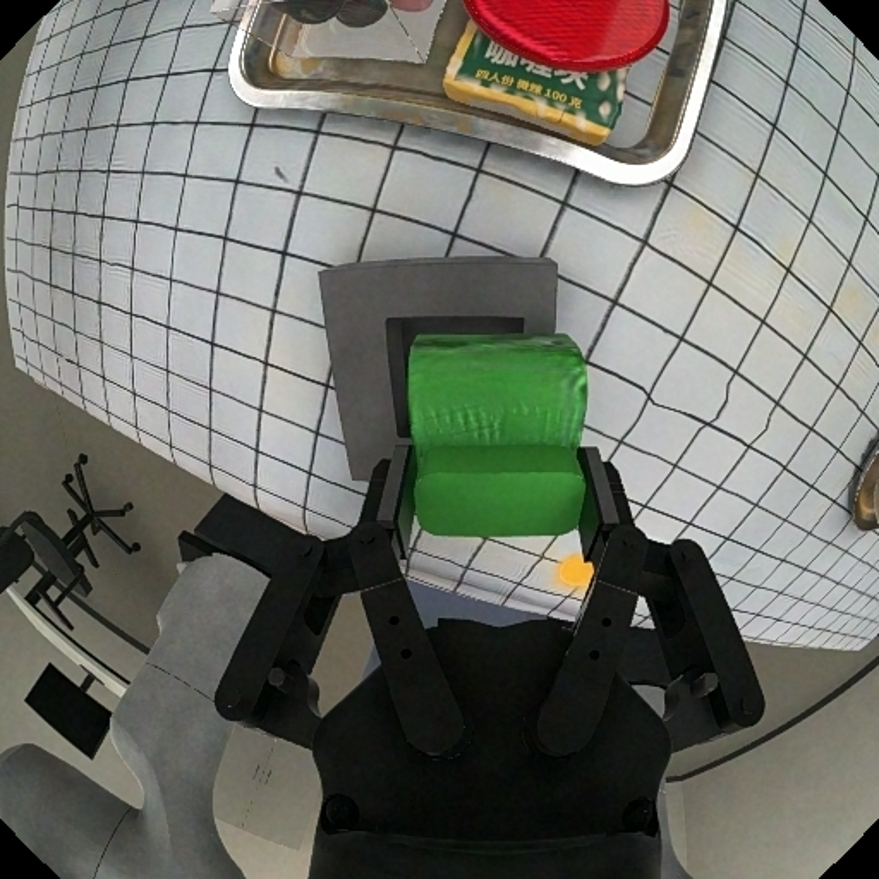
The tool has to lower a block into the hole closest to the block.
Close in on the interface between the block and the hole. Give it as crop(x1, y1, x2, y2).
crop(330, 230, 660, 560)
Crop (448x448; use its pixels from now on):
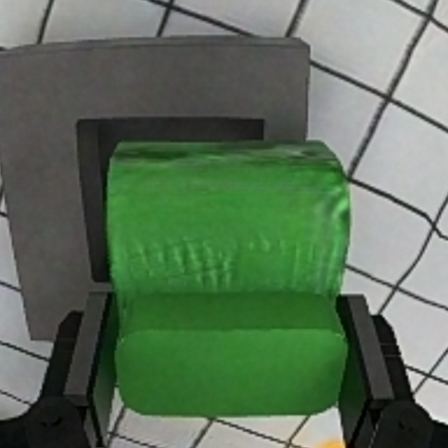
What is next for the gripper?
Swing the block's rear end 4° left, pivoting on its leading end. Shift the block 18.4 mm left and 4.1 mm away from the camera. Then slide it straight in.
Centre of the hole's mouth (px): (172, 206)
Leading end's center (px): (221, 233)
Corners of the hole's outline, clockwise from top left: (73, 119), (268, 118), (261, 289), (90, 282)
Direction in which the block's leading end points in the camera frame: [0.08, -0.49, 0.87]
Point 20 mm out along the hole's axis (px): (165, 229)
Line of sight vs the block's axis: 24°
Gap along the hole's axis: 23.3 mm
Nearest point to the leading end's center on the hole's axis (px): (163, 233)
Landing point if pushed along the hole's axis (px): (223, 206)
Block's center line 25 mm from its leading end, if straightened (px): (217, 270)
